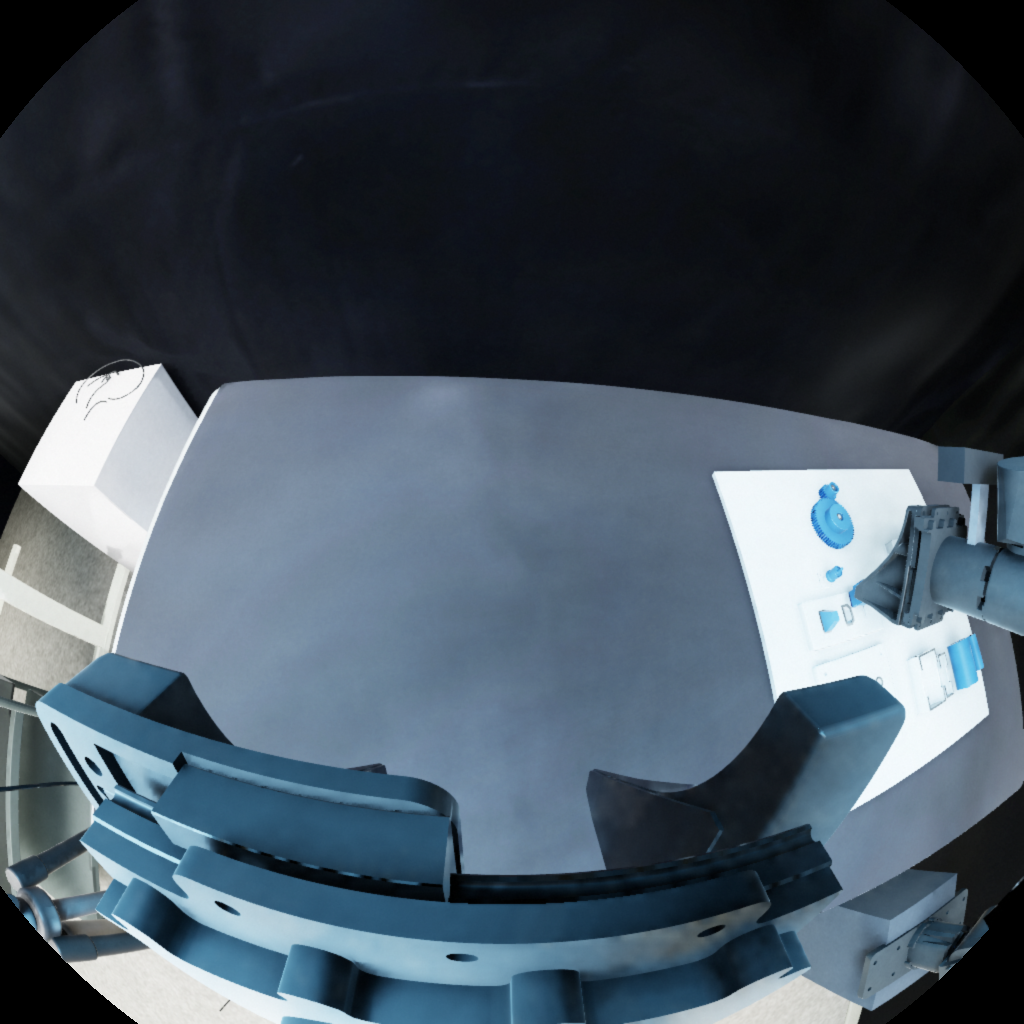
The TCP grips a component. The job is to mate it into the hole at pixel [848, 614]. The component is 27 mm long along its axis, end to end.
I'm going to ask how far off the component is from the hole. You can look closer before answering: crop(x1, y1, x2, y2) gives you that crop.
crop(800, 550, 900, 650)
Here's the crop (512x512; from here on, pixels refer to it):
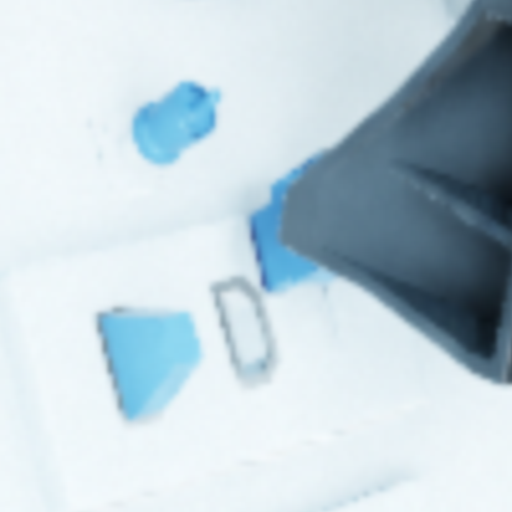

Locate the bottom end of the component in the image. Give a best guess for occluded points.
[267, 256]

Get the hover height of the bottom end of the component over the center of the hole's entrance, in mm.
12.3 mm

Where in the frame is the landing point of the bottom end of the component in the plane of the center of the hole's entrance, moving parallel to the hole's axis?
[230, 277]

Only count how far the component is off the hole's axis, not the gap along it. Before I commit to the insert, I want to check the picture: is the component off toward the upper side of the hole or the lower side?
It's off toward the upper side in the picture.

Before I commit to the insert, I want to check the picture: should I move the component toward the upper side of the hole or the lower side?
Move it toward the lower side in the picture.

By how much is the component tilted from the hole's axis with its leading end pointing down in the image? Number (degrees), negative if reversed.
3
